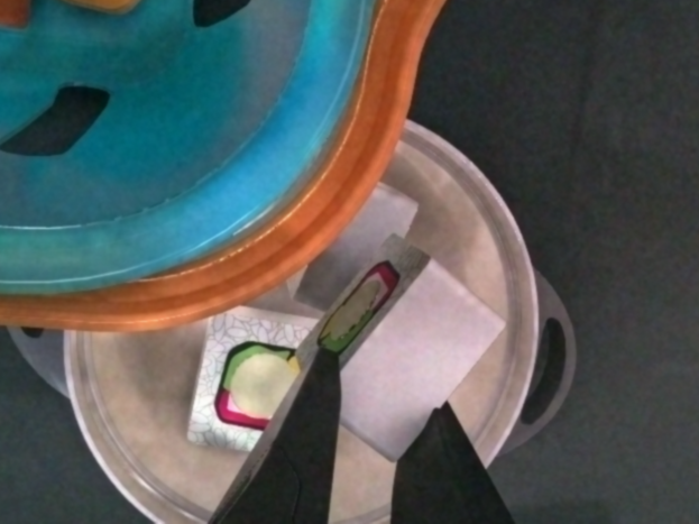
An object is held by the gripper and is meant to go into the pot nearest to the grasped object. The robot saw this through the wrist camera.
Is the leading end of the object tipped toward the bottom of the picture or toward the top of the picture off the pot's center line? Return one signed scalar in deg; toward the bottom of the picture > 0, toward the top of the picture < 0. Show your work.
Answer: Leading end at (376, 317)
30 mm back along its center line: (405, 352)
If it were straight, that would be at (405, 353)
The difference has a component of 0.9 px toward the top of the picture
At about 4.78 px/mm, that's 0.9 / 4.78 = 0.2 mm
Its rear end leans asin(0.2 / 30) = 0° that way
Final answer: 0
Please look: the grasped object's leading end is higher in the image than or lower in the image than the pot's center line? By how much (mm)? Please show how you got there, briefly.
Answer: Leading end at (376, 317), pot at (316, 338)
Gap along the axis ≈ 3.8 mm
Pushed straight in, it lands at (373, 313)
Its miss has a component of 21.7 px toward the top of the picture
Scale that way ≈ 4.02 px/mm
Offset = 21.7 / 4.02 = 5.4 mm
Final answer: higher, 5.4 mm
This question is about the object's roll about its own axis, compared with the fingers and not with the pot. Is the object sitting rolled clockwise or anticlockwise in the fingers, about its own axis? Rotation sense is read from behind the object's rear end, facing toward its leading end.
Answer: clockwise
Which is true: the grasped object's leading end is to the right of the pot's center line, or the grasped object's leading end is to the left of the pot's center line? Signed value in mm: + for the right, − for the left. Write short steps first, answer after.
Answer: Leading end at (376, 317), pot at (316, 338)
Gap along the axis ≈ 3.8 mm
Pushed straight in, it lands at (373, 313)
Its miss has a component of 57.2 px to the right
Scale that way ≈ 4.07 px/mm
Offset = 57.2 / 4.07 = 14.1 mm
Final answer: 14.1
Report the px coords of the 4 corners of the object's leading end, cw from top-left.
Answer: (391, 232), (455, 285), (361, 402), (294, 351)
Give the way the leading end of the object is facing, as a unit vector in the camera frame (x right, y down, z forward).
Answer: [-0.21, -0.10, 0.97]
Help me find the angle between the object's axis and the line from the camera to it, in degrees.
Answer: 18°
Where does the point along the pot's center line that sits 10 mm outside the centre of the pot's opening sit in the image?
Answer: (322, 350)
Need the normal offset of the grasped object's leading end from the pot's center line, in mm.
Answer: 15.0 mm
